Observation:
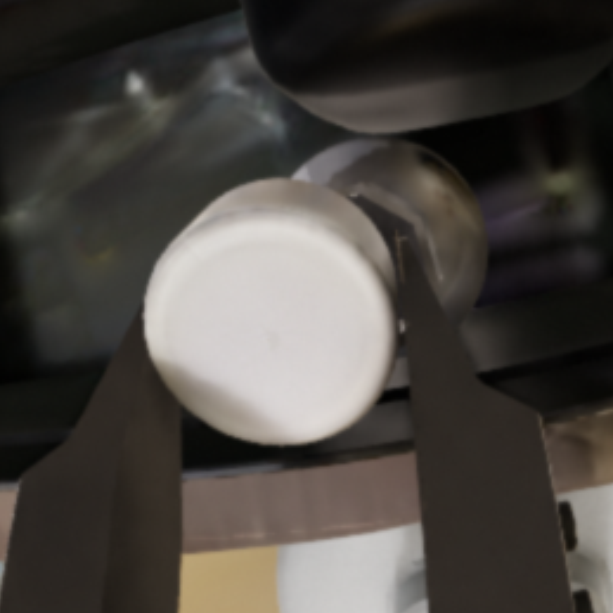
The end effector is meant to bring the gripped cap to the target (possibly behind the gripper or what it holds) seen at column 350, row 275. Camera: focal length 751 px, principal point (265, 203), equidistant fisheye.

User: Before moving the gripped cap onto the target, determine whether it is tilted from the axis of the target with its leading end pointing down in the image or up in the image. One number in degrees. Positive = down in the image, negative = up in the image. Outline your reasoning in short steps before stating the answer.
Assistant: Leading end at (286, 286)
10 mm back along its center line: (279, 312)
If it were straight, that would be at (269, 297)
The difference has a component of 14.1 px down in the image
At about 7.43 px/mm, that's 14.1 / 7.43 = 1.9 mm
Its back end leans asin(1.9 / 10) = 11° that way, so its leading end points up in the image
Answer: -11
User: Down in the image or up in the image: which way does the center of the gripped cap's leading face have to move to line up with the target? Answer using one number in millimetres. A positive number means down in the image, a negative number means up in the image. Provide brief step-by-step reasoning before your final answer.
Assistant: Leading end at (286, 286), target at (350, 275)
Gap along the axis ≈ 6.3 mm
Pushed straight on, it lands at (295, 280)
Its miss has a component of 6.8 px down in the image
Scale that way ≈ 6.52 px/mm
Offset = 6.8 / 6.52 = 1.0 mm
Answer: -1.0
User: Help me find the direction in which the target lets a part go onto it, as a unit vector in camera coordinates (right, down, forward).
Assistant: [0.25, -0.04, 0.97]
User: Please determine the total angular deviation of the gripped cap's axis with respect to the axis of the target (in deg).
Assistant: 13
